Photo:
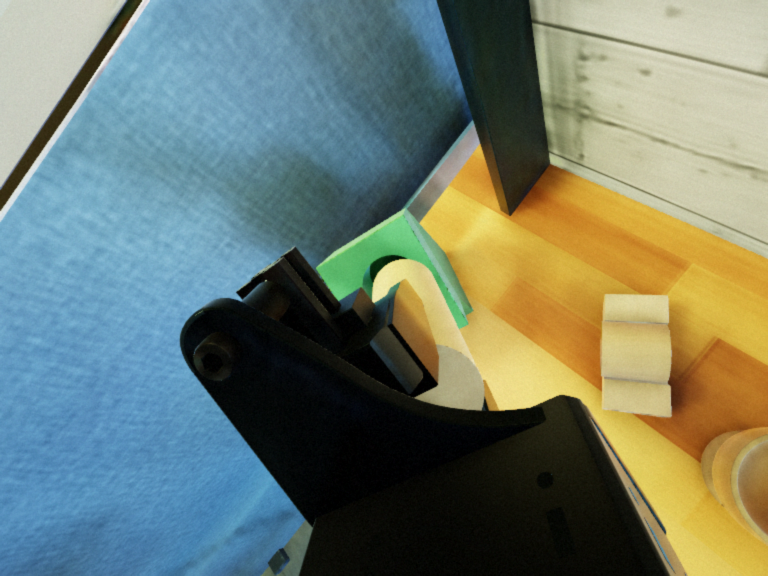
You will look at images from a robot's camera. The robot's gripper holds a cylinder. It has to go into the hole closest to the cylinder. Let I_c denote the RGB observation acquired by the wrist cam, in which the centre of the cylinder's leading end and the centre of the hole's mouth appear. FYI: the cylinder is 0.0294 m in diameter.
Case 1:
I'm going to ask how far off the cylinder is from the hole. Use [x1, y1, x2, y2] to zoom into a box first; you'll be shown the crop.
[320, 190, 480, 350]
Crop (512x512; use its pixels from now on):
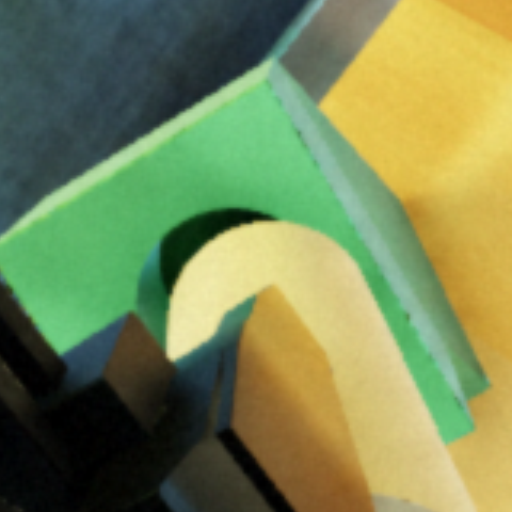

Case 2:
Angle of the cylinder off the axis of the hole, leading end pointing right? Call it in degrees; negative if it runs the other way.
-5

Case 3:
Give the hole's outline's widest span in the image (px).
198 px

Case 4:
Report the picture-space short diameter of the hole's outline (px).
190 px

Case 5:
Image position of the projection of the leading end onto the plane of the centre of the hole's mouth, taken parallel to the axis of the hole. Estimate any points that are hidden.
(272, 300)

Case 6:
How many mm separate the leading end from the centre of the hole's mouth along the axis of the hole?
Unclear from nearly end-on: probably 7 to 28 mm. A side view would help.

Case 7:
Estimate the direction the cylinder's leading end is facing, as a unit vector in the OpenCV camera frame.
[-0.01, -0.29, 0.96]

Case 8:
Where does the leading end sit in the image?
(270, 320)

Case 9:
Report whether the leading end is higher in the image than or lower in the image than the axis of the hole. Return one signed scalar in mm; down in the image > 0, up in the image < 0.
-0.9

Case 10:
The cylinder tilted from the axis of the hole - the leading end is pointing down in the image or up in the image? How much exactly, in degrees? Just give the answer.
Up, 2°

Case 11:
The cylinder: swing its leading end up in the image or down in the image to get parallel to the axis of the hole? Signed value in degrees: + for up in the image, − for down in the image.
-2

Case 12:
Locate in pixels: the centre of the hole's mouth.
(233, 305)
